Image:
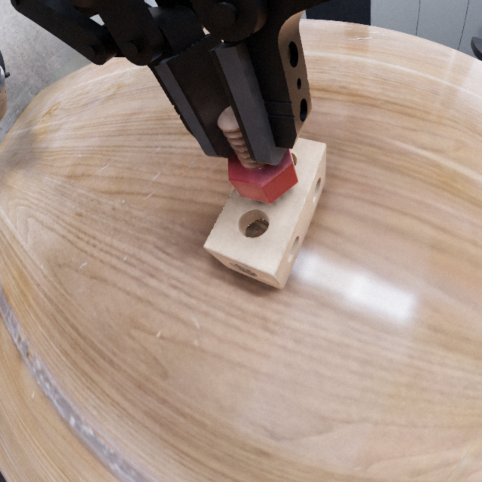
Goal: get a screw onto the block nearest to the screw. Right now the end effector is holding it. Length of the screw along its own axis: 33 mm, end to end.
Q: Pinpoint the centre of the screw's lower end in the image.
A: (267, 176)
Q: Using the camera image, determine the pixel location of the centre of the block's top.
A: (269, 189)
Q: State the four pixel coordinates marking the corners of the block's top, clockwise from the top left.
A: (264, 130), (327, 142), (273, 276), (201, 247)
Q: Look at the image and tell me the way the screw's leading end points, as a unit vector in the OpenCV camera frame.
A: [0.36, 0.36, 0.86]
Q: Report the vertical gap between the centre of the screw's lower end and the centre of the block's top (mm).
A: 2.9 mm
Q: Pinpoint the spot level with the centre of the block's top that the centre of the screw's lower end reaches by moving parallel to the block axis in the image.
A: (268, 180)
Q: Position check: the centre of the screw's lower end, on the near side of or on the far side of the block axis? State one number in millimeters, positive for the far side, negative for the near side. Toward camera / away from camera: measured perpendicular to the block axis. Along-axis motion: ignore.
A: 4.4
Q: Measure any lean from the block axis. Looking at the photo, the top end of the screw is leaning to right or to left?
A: left
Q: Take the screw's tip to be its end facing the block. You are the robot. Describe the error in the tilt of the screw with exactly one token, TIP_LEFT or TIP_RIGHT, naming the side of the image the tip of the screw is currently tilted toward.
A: TIP_RIGHT
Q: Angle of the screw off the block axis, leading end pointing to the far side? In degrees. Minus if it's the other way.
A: -2
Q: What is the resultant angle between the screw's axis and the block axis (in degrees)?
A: 6°
